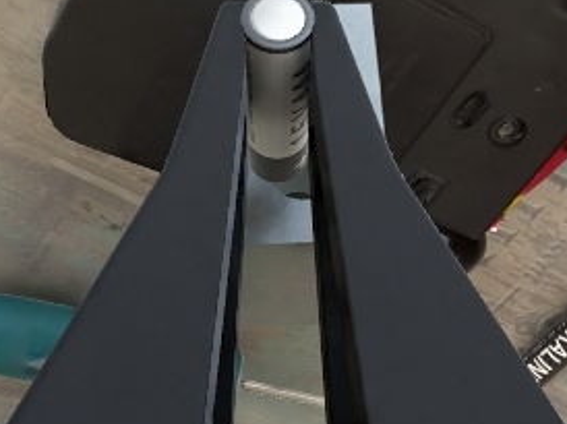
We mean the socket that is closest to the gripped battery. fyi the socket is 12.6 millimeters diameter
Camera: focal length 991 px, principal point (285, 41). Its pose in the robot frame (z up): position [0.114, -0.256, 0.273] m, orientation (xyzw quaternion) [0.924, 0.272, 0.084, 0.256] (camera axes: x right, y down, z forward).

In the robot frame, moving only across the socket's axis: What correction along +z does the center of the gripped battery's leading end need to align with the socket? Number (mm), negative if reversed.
-2.8
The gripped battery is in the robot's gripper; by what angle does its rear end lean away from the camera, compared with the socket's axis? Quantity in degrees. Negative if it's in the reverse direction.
0.7
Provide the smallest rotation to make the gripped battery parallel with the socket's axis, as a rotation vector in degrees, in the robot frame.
[0, 1, -1]
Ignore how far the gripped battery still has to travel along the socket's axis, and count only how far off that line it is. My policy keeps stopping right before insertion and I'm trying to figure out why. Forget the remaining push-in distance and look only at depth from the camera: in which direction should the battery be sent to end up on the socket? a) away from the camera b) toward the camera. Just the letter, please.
a
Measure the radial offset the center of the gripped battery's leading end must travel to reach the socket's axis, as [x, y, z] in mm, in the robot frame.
[3.3, 3.8, -2.8]
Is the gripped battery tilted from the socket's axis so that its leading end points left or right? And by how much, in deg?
0.6° right
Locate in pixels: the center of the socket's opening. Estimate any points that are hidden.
(302, 167)
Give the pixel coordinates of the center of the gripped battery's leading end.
(277, 160)
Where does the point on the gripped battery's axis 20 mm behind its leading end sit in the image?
(277, 103)
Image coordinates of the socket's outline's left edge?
(268, 165)
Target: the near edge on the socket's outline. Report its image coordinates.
(301, 199)
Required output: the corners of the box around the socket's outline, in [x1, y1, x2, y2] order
[268, 137, 336, 199]
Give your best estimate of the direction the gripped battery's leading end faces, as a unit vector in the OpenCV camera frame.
[-0.01, 0.54, 0.84]
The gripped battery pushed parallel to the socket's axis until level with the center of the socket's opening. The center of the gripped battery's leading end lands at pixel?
(276, 183)
